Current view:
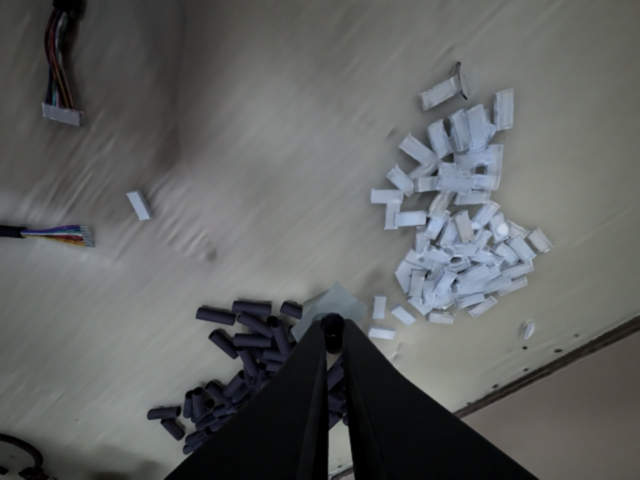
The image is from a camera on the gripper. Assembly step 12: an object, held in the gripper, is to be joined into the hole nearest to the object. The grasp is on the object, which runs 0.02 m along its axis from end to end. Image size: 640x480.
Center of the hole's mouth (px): (323, 324)

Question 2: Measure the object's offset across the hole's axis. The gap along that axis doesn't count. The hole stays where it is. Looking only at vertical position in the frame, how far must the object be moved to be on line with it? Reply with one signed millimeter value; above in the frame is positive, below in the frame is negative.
+8.2 mm

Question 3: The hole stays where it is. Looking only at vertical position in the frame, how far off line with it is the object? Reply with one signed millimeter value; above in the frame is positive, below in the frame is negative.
-8.2 mm
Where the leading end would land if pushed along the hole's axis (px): (333, 348)
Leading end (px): (333, 343)

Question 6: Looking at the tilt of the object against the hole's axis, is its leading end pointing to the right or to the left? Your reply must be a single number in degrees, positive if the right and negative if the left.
1
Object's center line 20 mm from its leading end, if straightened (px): (333, 326)
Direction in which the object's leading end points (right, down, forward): [0.06, 0.55, 0.83]
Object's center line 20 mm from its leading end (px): (332, 325)
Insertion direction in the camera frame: [0.04, 0.53, 0.84]
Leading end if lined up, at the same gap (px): (322, 317)
